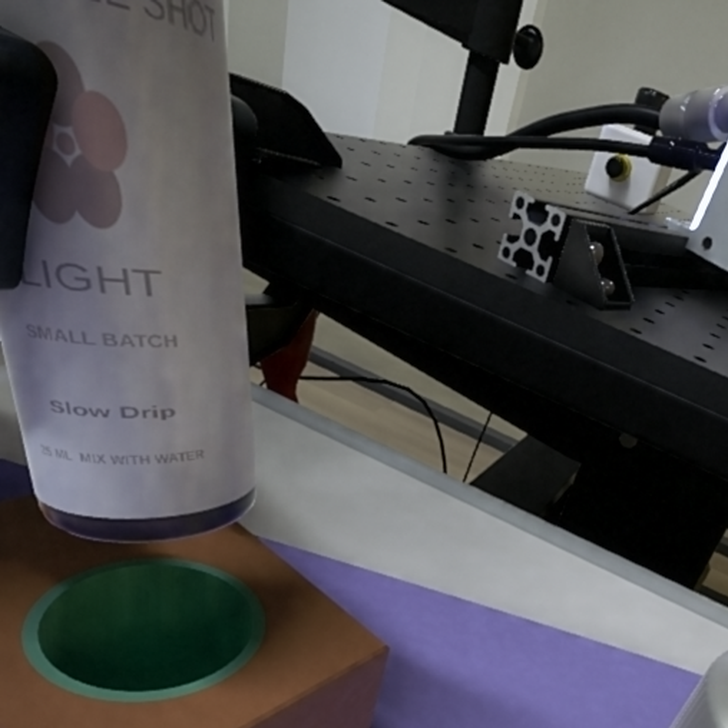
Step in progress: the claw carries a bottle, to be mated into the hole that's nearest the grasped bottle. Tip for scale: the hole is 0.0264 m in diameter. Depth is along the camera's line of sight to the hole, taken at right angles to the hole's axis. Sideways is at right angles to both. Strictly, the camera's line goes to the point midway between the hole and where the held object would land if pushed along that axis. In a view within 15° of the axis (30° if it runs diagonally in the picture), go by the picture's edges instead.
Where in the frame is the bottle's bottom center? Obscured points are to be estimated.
(157, 508)
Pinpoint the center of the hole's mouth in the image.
(153, 621)
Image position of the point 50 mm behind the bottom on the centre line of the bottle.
(89, 27)
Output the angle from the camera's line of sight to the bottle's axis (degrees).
68 deg
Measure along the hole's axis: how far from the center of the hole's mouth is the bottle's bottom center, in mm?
20.0 mm
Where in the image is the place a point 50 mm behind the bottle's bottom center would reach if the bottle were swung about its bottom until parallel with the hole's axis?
(154, 40)
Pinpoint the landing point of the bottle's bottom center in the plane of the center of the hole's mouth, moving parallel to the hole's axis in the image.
(158, 623)
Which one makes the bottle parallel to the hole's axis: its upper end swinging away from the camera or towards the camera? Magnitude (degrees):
towards, 12 deg
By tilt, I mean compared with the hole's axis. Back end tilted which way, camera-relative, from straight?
Away from the camera.
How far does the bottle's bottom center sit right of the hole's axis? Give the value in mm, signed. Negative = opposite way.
0.6
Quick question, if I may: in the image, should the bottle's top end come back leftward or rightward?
It should come back 6° rightward.
